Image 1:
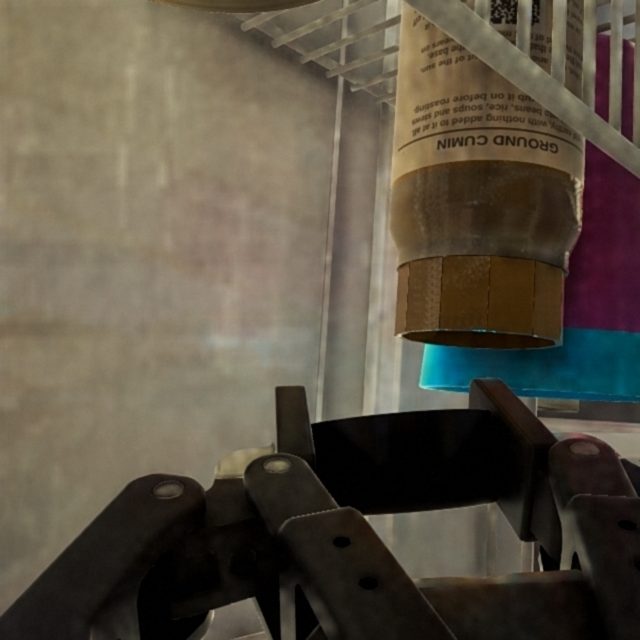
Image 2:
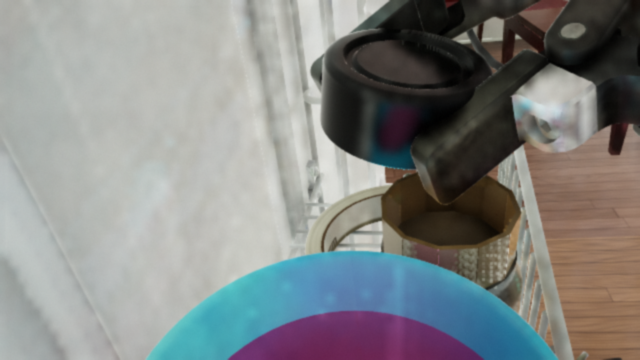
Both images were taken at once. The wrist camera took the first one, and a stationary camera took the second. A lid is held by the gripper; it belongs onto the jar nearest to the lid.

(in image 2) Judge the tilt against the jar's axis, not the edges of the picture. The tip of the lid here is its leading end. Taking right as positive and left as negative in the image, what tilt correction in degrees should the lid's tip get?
11°
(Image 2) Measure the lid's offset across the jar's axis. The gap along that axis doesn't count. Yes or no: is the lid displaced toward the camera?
No
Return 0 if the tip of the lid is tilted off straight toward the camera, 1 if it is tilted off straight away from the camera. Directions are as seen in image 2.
1
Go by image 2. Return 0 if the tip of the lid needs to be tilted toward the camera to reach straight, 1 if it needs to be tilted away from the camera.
0
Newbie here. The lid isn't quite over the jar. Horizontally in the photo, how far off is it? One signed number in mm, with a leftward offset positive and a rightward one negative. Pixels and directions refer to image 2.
+13.8 mm
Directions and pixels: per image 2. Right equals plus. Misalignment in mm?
-13.8 mm
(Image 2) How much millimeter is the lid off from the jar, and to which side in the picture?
13.8 mm to the left
